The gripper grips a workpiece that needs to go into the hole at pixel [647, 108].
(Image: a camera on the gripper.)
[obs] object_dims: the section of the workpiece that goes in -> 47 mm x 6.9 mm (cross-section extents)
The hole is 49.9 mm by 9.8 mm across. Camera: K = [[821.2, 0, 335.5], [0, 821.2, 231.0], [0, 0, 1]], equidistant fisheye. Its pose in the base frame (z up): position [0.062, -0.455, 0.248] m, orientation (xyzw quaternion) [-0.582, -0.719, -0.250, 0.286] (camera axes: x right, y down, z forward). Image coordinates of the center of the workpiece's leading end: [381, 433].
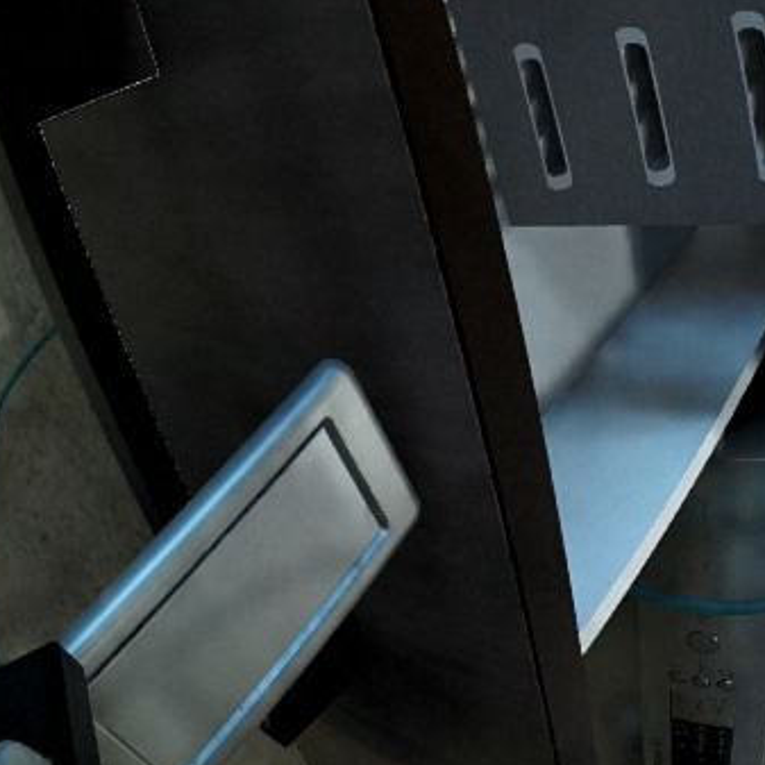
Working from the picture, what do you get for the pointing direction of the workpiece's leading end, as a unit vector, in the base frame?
[-0.70, 0.71, -0.04]
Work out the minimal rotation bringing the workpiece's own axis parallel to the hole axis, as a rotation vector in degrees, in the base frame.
[2, 1, -9]
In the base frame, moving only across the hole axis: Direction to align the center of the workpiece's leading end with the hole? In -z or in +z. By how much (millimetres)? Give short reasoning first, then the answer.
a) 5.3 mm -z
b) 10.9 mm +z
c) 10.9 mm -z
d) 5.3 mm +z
Move right ≈ -15.6 mm, along [0.30, 0.22, 0.93]
Move down in the image ≈ -9.8 mm, along [0.75, 0.55, -0.37]
z: -15.6 × 0.93 + -9.8 × -0.37 = -10.9 mm
Answer: c
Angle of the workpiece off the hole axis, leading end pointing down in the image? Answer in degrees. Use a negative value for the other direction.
-7
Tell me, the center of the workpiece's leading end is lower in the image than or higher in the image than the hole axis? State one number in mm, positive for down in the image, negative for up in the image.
9.8
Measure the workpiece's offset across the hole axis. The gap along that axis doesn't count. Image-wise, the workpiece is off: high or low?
Low
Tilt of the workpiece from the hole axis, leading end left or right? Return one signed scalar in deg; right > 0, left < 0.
-5
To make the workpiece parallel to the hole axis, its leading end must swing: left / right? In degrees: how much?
Right, 5°
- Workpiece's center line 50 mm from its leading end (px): [231, 613]
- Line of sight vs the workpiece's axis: 61°
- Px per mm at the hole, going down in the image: 2.5
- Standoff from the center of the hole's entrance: 177.7 mm
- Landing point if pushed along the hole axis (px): [680, 145]
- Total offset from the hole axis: 18.5 mm
